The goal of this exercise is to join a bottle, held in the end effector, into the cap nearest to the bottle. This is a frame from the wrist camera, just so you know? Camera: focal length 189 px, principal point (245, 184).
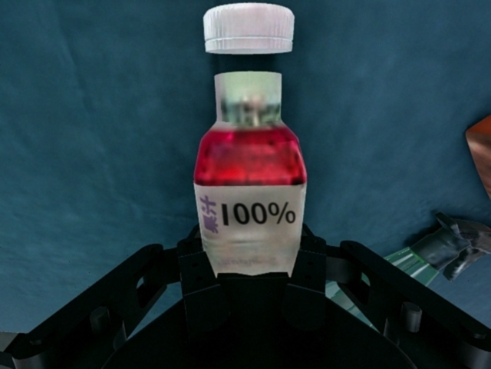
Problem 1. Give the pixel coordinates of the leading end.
(247, 75)
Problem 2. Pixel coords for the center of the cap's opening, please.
(248, 51)
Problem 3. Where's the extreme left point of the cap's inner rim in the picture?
(210, 51)
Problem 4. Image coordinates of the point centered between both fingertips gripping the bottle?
(250, 229)
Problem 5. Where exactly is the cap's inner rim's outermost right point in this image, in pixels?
(286, 51)
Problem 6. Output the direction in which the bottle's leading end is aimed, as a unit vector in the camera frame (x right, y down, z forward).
[-0.02, -0.91, -0.42]
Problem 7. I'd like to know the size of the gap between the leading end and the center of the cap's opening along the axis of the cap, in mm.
9.8 mm
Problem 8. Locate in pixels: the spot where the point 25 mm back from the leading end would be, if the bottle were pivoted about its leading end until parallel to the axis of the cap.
(247, 125)
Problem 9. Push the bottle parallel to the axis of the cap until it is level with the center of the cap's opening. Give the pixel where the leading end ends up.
(248, 51)
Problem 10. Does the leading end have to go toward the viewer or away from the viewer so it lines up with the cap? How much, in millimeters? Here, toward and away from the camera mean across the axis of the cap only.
Unclear from this view: somewhere between 27.0 mm toward and 2.0 mm away. A closer look or another angle would help.
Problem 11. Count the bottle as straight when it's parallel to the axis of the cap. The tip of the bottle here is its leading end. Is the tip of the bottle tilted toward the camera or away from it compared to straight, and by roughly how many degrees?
Away from the camera, 7°
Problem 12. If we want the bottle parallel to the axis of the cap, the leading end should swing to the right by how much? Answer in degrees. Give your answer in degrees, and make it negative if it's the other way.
1
